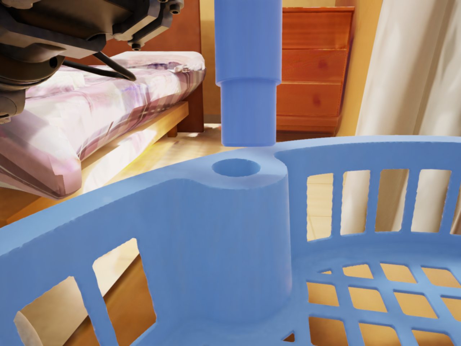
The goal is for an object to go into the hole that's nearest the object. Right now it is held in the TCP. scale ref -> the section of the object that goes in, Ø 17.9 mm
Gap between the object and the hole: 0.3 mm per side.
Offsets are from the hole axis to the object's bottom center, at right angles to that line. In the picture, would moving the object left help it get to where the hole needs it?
Yes
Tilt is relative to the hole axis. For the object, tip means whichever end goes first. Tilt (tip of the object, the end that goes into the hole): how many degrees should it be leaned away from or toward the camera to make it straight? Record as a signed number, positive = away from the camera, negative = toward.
16°
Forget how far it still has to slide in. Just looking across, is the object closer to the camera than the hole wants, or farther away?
closer
